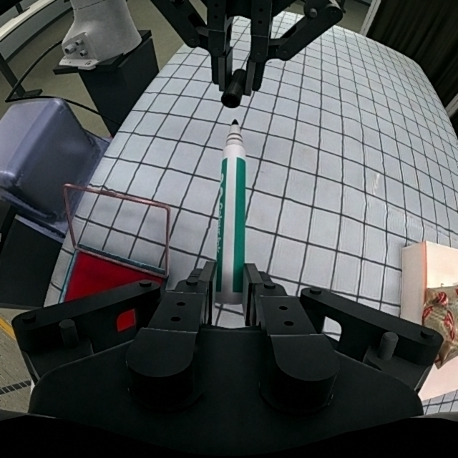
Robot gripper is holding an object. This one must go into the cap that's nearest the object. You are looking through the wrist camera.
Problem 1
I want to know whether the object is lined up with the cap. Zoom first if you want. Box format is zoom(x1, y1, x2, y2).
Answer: zoom(190, 60, 290, 160)
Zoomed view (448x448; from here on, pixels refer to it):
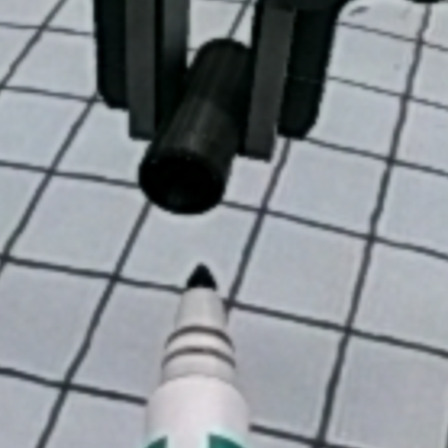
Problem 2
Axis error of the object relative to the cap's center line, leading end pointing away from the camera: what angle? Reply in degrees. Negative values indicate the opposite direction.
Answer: -0.8
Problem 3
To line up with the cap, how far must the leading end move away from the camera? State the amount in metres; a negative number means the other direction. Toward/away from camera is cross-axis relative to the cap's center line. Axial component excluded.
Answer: -0.0016
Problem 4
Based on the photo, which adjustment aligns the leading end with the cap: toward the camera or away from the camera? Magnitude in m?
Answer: toward, 0.0016 m
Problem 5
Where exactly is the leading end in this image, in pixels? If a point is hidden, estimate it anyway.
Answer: (202, 266)
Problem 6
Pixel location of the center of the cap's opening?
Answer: (180, 184)
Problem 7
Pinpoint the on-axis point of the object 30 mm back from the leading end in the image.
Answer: (197, 404)
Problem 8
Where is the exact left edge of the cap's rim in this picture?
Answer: (145, 173)
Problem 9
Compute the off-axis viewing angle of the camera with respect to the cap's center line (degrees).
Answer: 40.6°
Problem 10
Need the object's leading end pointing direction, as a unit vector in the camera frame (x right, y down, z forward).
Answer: [0.04, -0.96, 0.29]
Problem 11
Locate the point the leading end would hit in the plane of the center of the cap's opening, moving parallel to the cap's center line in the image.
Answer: (222, 204)
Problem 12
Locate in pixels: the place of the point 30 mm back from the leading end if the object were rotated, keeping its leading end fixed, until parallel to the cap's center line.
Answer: (160, 394)
